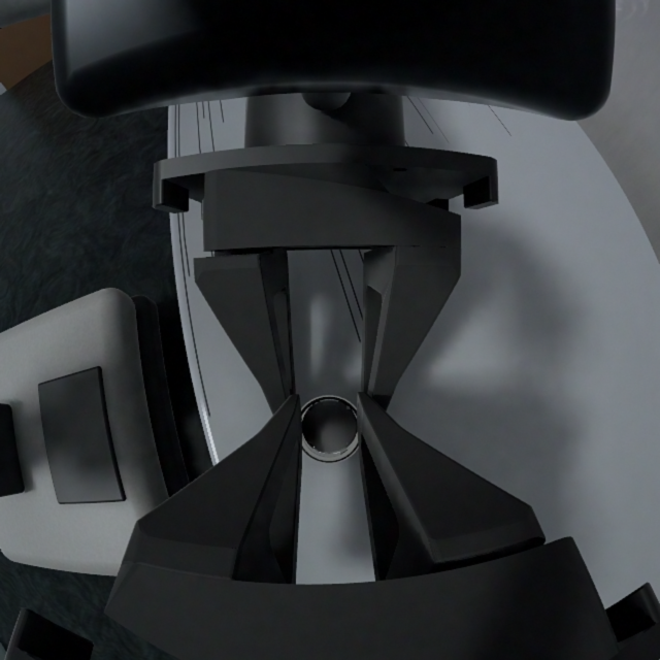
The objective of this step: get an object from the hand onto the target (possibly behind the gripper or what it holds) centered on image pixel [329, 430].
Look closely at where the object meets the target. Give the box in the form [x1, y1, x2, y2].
[270, 380, 390, 500]
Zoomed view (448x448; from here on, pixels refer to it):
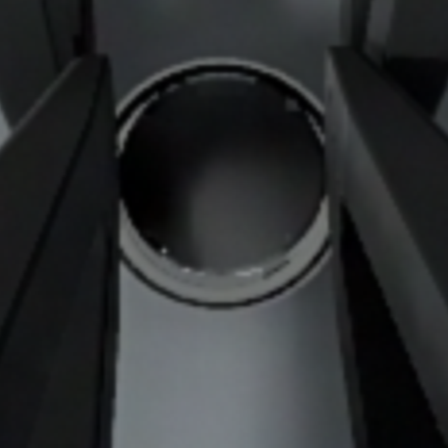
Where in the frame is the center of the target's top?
x=220, y=190
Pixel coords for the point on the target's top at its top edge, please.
x=220, y=75
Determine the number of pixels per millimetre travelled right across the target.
9.3
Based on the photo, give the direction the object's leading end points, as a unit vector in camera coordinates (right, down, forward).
[0.00, 0.43, 0.90]
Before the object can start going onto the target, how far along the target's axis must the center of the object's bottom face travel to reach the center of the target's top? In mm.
Can't tell exactly from nearly end-on: probably 2 to 17 mm. A side view would help.
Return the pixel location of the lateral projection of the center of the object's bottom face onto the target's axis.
x=222, y=199
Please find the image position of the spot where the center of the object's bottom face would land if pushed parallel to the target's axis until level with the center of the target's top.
x=220, y=169
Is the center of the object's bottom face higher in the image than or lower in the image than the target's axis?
higher
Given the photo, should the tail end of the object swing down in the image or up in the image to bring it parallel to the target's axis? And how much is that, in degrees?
Hard to tell from this view: probably between 4° up and 27° down. I'd look again from closer, or from another side.
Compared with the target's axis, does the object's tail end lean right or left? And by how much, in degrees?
Hard to tell from this view: somewhere between 7° left and 24° right. A closer look or another angle would help.
